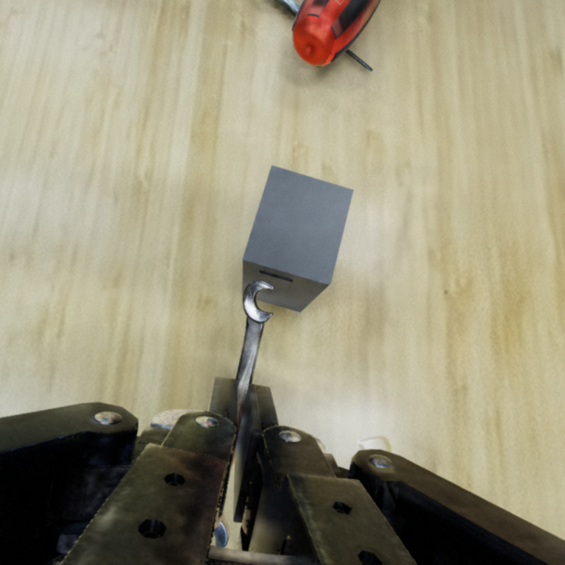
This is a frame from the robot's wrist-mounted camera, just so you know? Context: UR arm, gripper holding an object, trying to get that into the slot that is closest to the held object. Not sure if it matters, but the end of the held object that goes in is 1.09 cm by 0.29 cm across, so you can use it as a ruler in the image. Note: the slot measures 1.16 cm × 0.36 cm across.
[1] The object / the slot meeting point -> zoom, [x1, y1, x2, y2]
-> [170, 200, 340, 370]
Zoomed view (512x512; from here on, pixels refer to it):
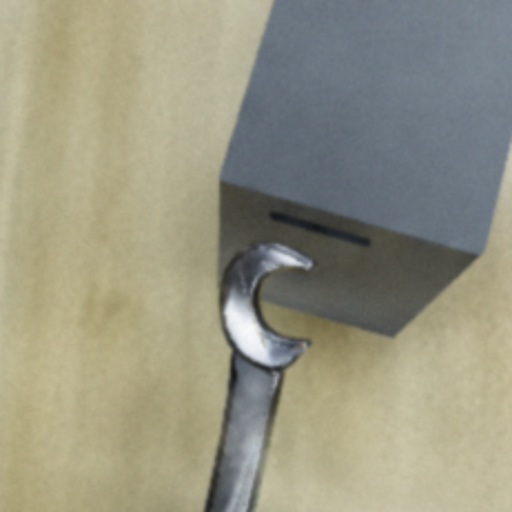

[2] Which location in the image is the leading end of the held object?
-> (282, 243)

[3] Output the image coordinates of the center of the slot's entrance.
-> (320, 229)

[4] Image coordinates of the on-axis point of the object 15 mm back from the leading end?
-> (253, 382)

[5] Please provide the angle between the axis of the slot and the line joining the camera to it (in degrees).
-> 75.1

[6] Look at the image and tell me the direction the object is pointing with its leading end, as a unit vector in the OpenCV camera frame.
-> [0.21, -0.98, -0.01]

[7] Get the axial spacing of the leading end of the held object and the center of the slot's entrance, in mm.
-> 3.5

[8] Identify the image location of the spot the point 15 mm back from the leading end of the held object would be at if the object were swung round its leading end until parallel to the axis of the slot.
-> (242, 380)

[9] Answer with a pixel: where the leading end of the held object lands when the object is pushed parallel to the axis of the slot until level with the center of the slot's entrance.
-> (291, 212)

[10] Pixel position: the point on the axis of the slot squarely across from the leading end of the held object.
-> (311, 259)

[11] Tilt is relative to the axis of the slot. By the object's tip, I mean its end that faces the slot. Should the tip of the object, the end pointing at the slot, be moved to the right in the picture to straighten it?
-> Yes

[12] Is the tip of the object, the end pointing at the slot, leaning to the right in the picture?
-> No

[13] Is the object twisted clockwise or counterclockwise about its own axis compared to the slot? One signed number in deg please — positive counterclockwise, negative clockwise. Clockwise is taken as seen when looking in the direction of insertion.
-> 9.2

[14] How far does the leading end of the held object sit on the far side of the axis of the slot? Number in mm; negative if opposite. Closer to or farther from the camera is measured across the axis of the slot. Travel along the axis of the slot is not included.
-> -3.4

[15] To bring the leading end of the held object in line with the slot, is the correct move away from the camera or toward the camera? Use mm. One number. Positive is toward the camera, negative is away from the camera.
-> -3.4

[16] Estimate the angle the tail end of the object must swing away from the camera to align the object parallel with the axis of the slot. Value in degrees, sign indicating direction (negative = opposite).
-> -14.7
